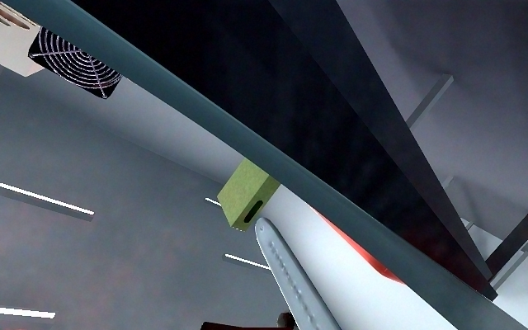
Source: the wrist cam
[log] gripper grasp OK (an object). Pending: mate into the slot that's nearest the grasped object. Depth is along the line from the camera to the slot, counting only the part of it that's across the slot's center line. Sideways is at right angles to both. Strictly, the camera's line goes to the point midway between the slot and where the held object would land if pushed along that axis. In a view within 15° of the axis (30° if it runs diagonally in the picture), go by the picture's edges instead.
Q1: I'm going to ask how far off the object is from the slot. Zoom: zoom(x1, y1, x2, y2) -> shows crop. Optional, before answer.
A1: zoom(190, 160, 340, 310)
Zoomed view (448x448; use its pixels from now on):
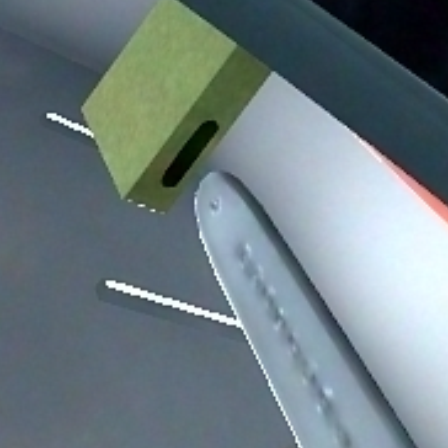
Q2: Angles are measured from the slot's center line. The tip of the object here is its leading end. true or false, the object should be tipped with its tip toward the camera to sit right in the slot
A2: true
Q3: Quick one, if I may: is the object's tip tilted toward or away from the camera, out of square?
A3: Away
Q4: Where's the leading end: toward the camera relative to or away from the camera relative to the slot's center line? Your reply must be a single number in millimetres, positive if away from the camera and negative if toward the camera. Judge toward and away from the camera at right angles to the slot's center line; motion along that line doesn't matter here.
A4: -4
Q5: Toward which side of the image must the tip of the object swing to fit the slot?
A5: Left
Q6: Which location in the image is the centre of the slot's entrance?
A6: (189, 153)
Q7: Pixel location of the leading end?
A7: (205, 181)
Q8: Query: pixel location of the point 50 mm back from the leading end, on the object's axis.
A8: (282, 320)
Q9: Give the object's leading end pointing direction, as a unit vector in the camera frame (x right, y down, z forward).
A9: [-0.34, -0.37, 0.86]
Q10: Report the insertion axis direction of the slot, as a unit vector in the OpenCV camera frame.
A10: [-0.40, -0.40, 0.83]
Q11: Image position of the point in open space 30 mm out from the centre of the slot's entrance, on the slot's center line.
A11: (231, 219)
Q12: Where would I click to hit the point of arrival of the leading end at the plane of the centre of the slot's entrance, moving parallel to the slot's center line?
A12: (182, 145)
